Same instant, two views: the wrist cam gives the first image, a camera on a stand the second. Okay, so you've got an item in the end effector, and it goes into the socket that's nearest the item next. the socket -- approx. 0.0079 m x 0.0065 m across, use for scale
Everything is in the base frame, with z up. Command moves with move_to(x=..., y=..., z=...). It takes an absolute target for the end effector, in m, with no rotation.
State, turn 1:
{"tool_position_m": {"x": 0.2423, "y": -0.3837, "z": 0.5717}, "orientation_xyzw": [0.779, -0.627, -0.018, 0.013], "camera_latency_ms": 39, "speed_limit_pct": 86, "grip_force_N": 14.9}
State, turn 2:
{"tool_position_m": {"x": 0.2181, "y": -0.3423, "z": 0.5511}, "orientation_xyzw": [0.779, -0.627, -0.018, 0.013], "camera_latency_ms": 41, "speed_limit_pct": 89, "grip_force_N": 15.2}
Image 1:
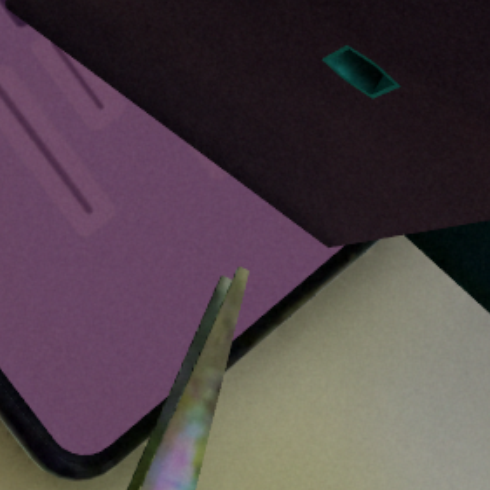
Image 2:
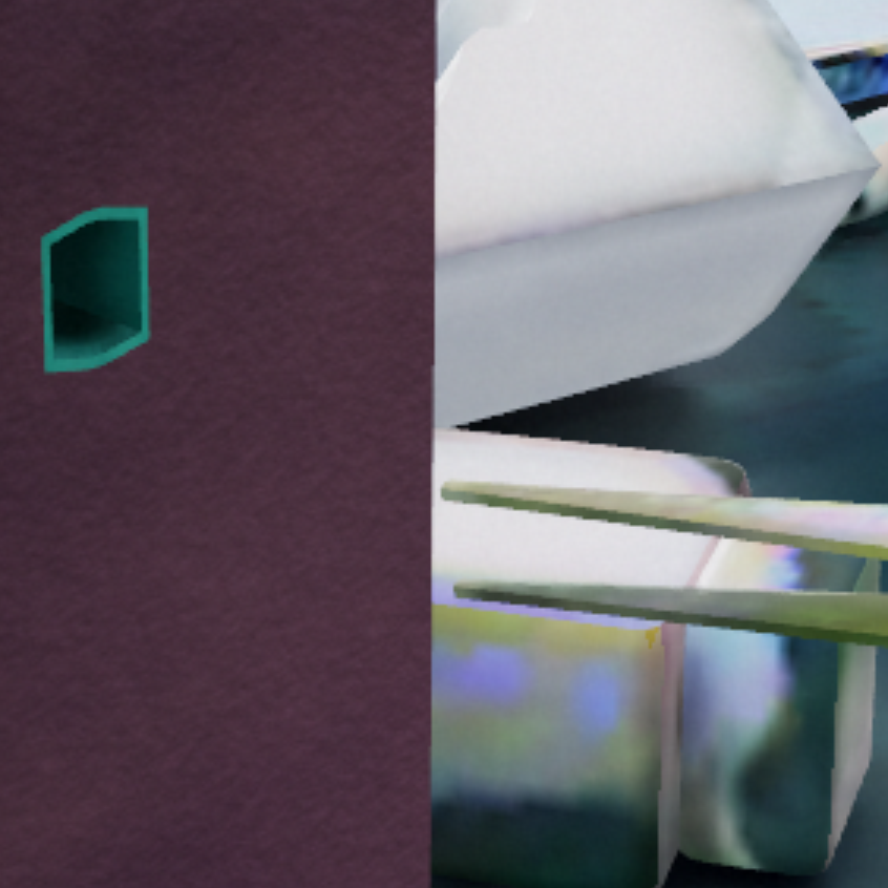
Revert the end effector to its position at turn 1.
move_to(x=0.2423, y=-0.3837, z=0.5717)
